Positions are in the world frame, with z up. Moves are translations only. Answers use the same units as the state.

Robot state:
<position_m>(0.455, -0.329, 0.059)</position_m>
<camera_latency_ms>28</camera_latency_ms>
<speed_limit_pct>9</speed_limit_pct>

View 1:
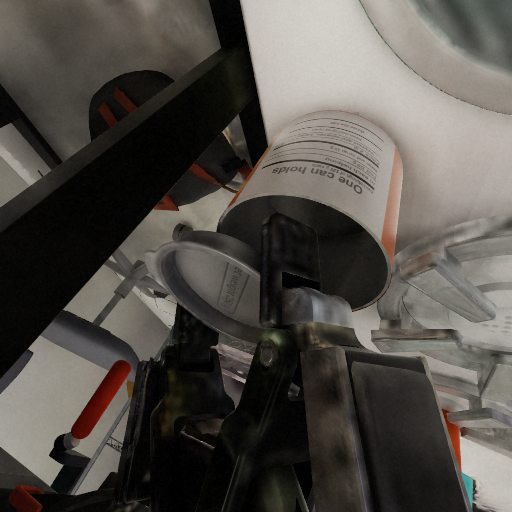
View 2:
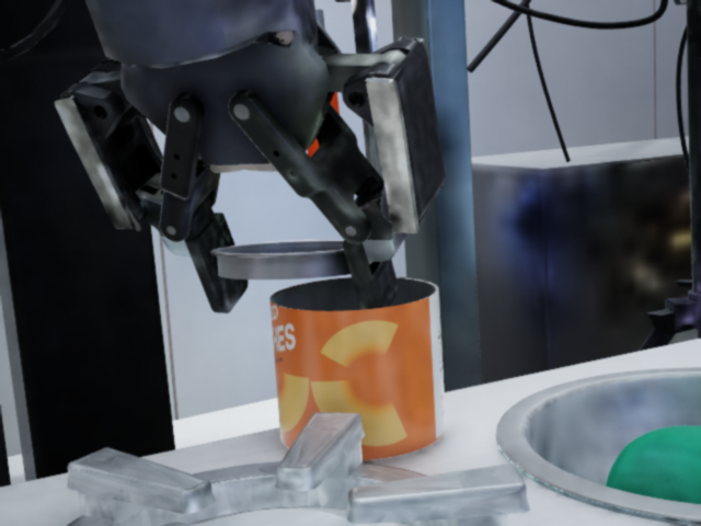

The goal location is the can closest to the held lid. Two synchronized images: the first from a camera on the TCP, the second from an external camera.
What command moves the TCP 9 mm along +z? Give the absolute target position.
(0.455, -0.329, 0.068)
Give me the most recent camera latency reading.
28 ms
